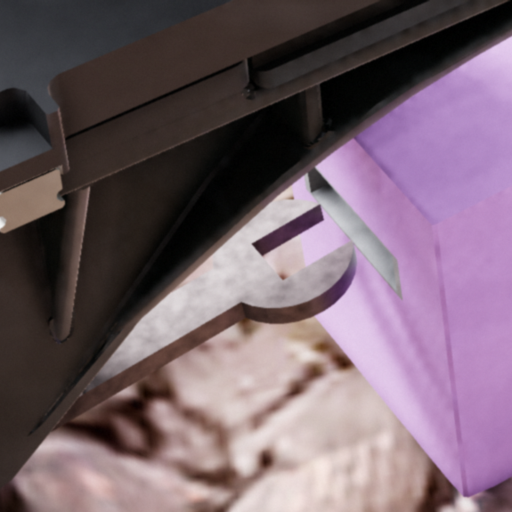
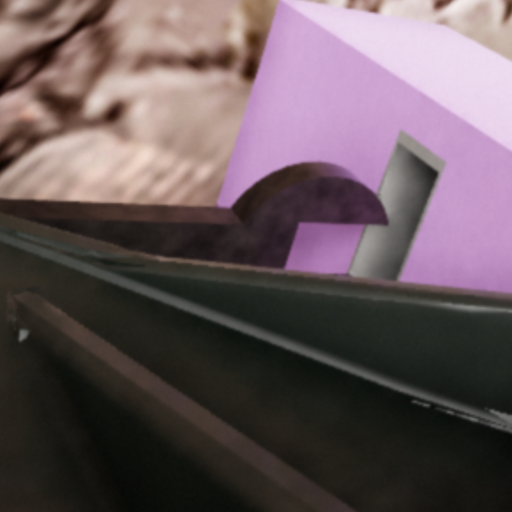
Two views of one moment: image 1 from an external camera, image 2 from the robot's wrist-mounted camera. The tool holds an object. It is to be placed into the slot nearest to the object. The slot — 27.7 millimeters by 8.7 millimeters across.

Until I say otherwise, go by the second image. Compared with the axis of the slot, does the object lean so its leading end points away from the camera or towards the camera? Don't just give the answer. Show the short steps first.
If it were straight, the object would be seen about 51° from end-on
It's seen about 55° from end-on
Its back end leans 55 - 51 = 4° away from the camera, so its leading end points towards the camera
Answer: towards
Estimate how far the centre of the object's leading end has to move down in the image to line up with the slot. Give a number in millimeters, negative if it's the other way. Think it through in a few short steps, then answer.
Leading end at [368, 250], slot at [382, 249]
Gap along the axis ≈ 2.4 mm
Pushed straight in, it lands at [382, 250]
Its miss has a component of 0.9 px down in the image
Scale that way ≈ 7.54 px/mm
Offset = 0.9 / 7.54 = 0.1 mm
Answer: -0.1
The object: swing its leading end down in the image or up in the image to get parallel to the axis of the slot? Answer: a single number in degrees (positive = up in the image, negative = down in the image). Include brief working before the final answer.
Leading end at [368, 250]
30 mm back along its center line: [157, 246]
If it were straight, that would be at [164, 250]
The difference has a component of 3.7 px up in the image
At about 8.68 px/mm, that's 3.7 / 8.68 = 0.4 mm
Its back end leans asin(0.4 / 30) = 1° that way, so its leading end points down in the image
Answer: 1
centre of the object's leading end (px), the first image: [338, 229]
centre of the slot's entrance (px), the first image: [350, 223]
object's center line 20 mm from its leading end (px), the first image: [233, 290]
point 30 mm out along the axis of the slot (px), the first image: [189, 304]
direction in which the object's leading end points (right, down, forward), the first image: [0.84, -0.49, 0.25]
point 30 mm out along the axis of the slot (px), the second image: [182, 249]
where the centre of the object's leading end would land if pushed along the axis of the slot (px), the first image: [350, 223]
